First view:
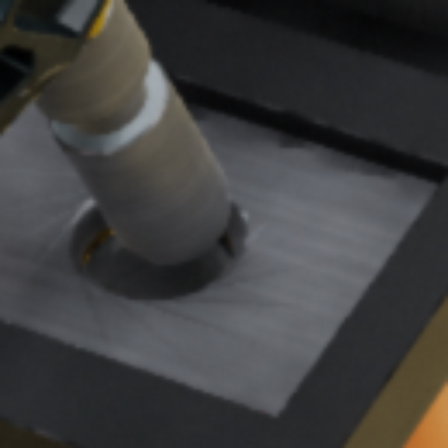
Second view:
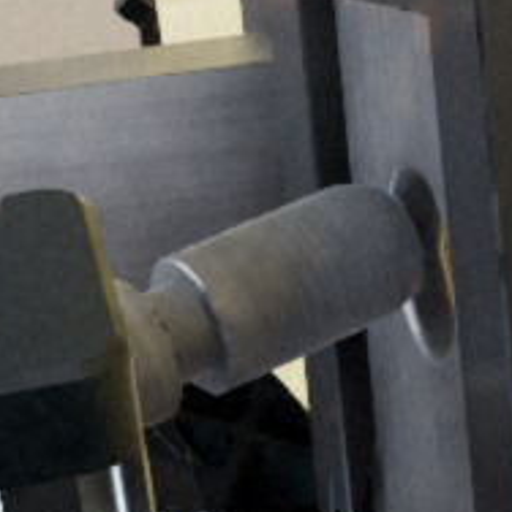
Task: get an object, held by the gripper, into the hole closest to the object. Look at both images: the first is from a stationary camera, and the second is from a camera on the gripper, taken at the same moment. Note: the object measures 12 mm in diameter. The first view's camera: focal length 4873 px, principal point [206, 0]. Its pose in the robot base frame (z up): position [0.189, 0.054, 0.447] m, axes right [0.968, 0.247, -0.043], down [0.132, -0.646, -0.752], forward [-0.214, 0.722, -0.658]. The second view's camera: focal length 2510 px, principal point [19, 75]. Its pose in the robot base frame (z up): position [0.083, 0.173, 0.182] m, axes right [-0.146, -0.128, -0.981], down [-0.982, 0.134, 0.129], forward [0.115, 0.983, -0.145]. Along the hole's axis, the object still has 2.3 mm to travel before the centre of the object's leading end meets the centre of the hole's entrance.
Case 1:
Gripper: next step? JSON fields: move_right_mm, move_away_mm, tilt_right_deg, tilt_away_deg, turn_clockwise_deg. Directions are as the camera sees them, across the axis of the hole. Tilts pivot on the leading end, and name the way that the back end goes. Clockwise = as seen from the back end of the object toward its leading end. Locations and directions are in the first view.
{"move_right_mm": -2.4, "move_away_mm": 0.5, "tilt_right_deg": 17, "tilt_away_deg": 9, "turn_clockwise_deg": 0}
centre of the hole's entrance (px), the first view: [156, 237]
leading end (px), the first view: [180, 222]
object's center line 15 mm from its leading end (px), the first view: [126, 133]
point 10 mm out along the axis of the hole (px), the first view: [151, 162]
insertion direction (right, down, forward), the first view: [0.04, 0.75, 0.66]
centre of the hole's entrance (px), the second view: [420, 263]
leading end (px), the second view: [388, 238]
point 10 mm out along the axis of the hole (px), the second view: [305, 280]
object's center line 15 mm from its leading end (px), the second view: [242, 303]
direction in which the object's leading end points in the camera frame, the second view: [0.86, -0.33, 0.39]
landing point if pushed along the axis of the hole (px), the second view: [414, 235]
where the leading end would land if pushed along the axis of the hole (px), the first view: [181, 239]
